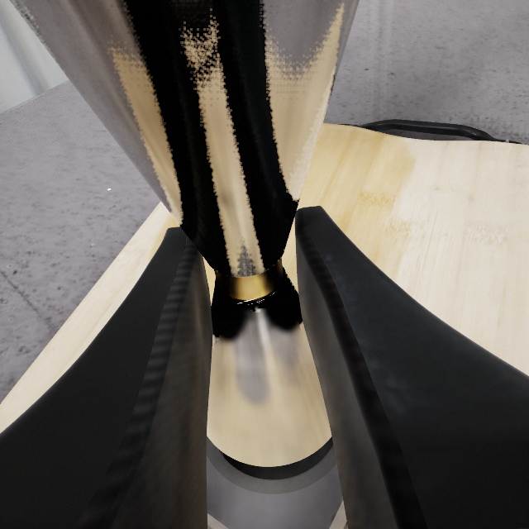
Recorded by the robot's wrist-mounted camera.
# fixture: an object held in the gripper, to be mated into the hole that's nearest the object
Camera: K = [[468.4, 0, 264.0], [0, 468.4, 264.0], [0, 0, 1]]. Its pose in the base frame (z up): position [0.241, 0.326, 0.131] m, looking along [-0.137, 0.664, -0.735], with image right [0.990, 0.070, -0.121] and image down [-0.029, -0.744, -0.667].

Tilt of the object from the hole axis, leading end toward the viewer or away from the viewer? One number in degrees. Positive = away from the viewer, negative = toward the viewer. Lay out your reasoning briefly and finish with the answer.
Leading end at [270, 390]
50 mm back along its center line: [248, 268]
If it were straight, that would be at [242, 273]
The difference has a component of 3.5 px away from the viewer
At about 3.68 px/mm, that's 3.5 / 3.68 = 1.0 mm
Its top leans asin(1.0 / 50) = 1° that way, so its leading end points toward the viewer
So: -1
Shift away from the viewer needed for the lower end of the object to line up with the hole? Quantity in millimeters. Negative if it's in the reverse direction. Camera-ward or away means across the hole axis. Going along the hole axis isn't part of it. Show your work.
Leading end at [270, 390], hole at [274, 411]
Gap along the axis ≈ 25.7 mm
Pushed straight in, it lands at [279, 428]
Its miss has a component of 18.3 px toward the viewer
Scale that way ≈ 2.97 px/mm
Offset = 18.3 / 2.97 = 6.2 mm
So: 6.2
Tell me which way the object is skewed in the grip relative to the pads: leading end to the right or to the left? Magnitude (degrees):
0°
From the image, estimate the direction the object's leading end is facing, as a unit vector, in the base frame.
[-0.02, -0.03, -1.00]
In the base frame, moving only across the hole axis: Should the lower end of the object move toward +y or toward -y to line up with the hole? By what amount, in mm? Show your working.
Move to the right ≈ -0.2 mm, along [0.96, 0.28, 0.00]
Move away from the viewer ≈ 6.2 mm, along [-0.28, 0.96, 0.00]
y: -0.2 × 0.28 + 6.2 × 0.96 = 5.9 mm
So: 5.9 mm +y
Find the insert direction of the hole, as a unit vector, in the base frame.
[0.00, 0.00, -1.00]
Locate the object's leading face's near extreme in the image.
[288, 464]
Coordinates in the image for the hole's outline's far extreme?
[261, 356]
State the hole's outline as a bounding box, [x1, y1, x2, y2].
[210, 354, 340, 479]
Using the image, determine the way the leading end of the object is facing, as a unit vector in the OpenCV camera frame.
[0.10, 0.69, 0.72]
